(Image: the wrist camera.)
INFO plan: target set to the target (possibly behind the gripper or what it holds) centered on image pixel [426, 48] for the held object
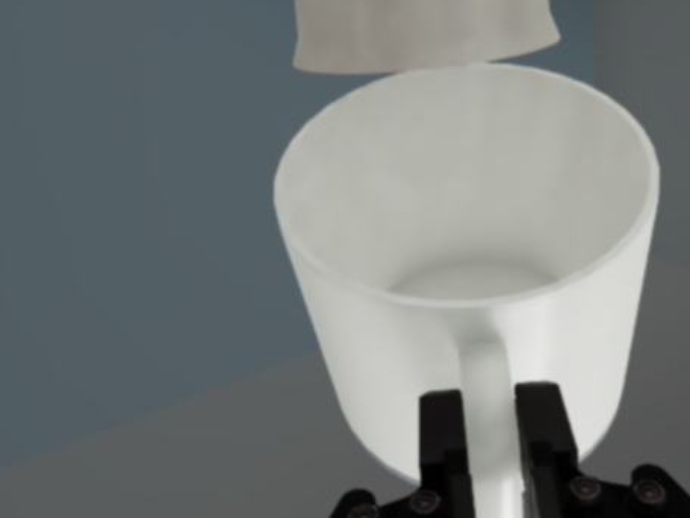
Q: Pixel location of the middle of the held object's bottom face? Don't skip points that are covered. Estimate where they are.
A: (463, 163)
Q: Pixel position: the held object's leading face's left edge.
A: (274, 180)
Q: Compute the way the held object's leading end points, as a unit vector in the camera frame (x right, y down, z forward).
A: [-0.08, -0.83, -0.55]
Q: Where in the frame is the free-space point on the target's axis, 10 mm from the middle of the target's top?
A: (430, 90)
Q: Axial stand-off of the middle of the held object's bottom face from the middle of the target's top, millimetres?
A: 28.6 mm
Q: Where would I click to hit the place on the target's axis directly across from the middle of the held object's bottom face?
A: (438, 166)
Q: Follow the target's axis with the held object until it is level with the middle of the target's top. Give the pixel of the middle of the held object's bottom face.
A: (451, 45)
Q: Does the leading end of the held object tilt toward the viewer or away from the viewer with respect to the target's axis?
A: Toward
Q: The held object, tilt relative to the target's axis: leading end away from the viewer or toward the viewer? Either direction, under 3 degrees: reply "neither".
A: Toward
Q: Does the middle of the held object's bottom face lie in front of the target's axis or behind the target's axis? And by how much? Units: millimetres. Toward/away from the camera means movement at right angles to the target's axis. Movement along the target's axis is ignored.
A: Hard to tell from this view: probably between 4.0 mm in front and 7.0 mm behind. A closer look or another angle would help.
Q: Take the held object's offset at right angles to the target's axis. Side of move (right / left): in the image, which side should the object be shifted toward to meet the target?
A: Left
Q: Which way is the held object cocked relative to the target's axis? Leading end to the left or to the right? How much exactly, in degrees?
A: Right, 1 degree
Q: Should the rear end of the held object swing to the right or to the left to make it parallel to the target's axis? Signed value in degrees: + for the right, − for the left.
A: 1
